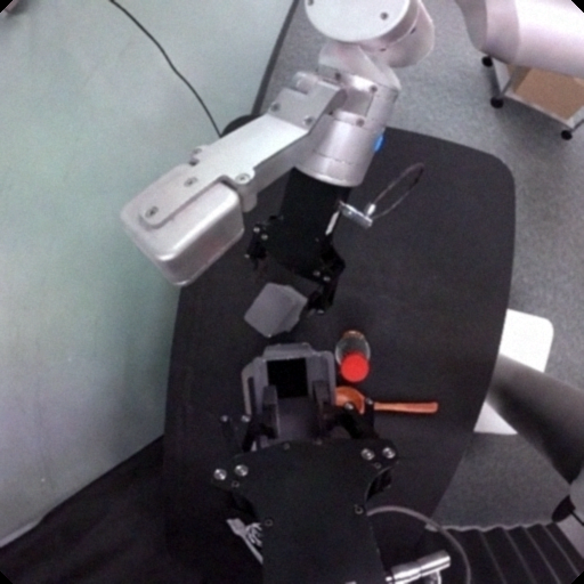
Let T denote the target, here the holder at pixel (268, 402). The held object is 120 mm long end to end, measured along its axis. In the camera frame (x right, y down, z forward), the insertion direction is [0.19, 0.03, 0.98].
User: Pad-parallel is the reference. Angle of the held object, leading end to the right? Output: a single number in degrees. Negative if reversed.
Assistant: -1.6
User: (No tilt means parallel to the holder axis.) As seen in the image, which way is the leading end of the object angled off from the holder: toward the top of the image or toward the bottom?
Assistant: bottom
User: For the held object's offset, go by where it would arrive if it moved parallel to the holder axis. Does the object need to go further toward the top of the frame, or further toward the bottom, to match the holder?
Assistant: Further toward the bottom
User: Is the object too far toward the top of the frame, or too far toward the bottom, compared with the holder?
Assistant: Too far toward the top
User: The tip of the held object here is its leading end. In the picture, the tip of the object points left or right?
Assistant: left
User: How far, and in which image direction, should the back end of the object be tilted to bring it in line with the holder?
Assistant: 15.1° to the left
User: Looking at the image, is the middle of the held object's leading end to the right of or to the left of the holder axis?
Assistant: right
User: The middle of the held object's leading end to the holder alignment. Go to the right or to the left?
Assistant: left
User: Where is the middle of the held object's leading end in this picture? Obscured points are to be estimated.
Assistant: (286, 371)
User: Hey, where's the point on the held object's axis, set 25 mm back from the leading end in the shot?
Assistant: (288, 376)
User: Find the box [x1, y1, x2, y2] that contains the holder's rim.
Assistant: [246, 376, 290, 426]
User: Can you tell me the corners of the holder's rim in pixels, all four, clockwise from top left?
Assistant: (246, 376), (285, 376), (290, 426), (252, 425)
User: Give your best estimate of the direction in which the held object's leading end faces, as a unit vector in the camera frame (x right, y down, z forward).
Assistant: [-0.07, 0.11, 0.99]
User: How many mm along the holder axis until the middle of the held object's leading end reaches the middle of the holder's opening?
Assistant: Hard to tell from this far: about 4 to 38 mm. A closer look would settle it.
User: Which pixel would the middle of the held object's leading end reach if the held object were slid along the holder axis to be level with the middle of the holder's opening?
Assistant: (289, 368)
